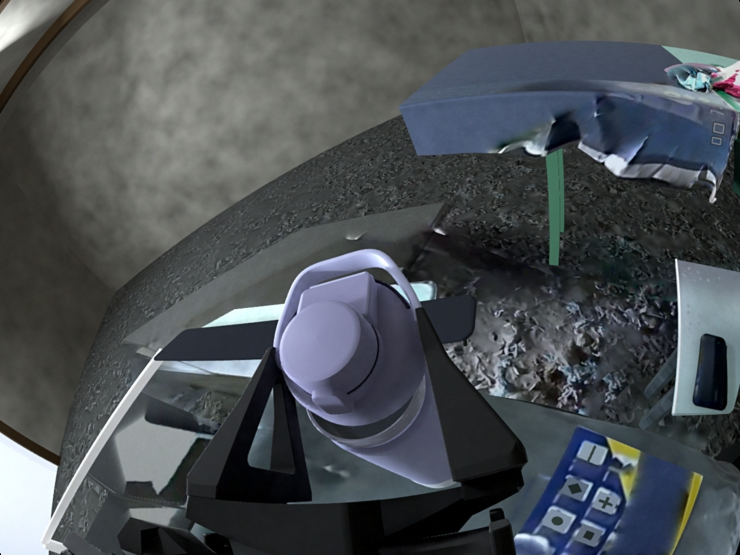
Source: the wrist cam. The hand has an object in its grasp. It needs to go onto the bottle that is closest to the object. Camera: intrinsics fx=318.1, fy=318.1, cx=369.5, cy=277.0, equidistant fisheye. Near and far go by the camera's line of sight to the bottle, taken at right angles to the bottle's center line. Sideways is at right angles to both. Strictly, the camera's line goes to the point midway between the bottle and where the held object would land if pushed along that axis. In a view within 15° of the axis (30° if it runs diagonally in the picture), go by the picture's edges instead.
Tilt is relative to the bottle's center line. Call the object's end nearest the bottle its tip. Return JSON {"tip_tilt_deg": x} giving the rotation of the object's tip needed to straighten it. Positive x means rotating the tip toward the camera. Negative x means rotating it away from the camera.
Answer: {"tip_tilt_deg": 5.3}
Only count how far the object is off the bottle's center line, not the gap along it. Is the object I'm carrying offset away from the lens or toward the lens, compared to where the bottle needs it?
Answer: It's offset away from the lens.
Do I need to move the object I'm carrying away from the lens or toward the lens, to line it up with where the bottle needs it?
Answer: I need to move it toward the lens.
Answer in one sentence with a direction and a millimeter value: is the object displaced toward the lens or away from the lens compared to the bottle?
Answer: It is displaced 5.7 mm away from the lens.
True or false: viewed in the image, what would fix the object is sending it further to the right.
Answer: False
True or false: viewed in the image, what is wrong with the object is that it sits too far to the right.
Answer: True
